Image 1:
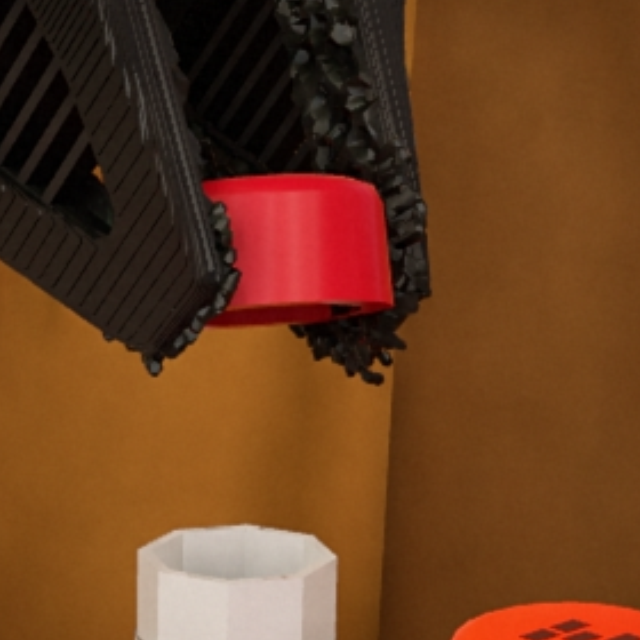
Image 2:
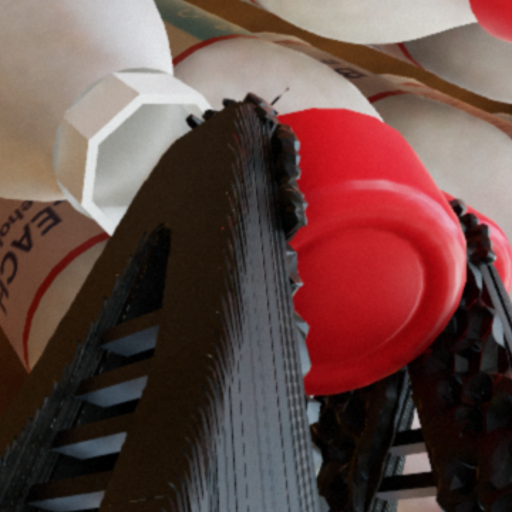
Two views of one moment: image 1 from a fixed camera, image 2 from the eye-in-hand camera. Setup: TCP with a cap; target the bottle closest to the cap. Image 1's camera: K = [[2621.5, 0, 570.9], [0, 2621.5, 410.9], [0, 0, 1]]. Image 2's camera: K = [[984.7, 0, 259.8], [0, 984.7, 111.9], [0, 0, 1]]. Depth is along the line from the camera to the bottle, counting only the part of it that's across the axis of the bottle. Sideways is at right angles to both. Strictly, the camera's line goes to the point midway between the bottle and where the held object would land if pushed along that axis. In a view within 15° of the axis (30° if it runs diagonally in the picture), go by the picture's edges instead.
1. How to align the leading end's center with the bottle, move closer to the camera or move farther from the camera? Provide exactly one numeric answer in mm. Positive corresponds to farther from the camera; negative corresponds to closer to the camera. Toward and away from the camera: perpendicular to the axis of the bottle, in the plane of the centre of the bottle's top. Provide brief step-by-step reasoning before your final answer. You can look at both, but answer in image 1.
Image 1: leading end at (269, 315), bottle at (238, 553)
Image 2: leading end at (305, 219), bottle at (161, 170)
Let g be the gap along the axis, d the offset away from image 1's camera, and s the offset to the right in image 1
s ≈ 3.1 mm
In image 1 it looks 28.0 mm out along the axis: 0.95 g + 0.3 d = 28.0
In image 2 it looks -6.3 mm across the axis (down is positive): 0.9 d - 0.43 s = -6.3
Solving: g = 31.2 mm, d = -5.5 mm
Answer: 5.5

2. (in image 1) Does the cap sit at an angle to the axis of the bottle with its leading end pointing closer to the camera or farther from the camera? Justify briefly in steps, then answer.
If it were straight, the cap would be seen about 78° from end-on
It's seen about 95° from end-on
Its tail end leans 95 - 78 = 17° farther from the camera, so its leading end points closer to the camera
Answer: closer

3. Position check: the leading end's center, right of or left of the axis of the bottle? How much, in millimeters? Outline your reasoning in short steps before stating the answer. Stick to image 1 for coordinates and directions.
Leading end at (269, 315), bottle at (238, 553)
Gap along the axis ≈ 31.1 mm
Pushed straight on, it lands at (263, 567)
Its miss has a component of 25.5 px right
Scale that way ≈ 8.29 px/mm
Offset = 25.5 / 8.29 = 3.1 mm
Answer: right, 3.1 mm

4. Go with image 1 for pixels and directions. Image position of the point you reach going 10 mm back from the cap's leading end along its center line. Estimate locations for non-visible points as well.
(262, 231)

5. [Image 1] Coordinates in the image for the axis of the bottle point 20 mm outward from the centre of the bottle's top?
(241, 394)

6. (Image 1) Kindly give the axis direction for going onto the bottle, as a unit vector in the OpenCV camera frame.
[-0.05, 0.97, 0.24]

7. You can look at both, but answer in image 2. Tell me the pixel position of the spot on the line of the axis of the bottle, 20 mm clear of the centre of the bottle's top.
(227, 225)

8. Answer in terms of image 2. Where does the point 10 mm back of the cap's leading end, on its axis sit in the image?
(331, 273)

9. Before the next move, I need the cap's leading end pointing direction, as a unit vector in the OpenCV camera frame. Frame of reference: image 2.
[-0.24, -0.49, 0.84]

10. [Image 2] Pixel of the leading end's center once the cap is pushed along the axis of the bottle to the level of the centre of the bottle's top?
(188, 134)
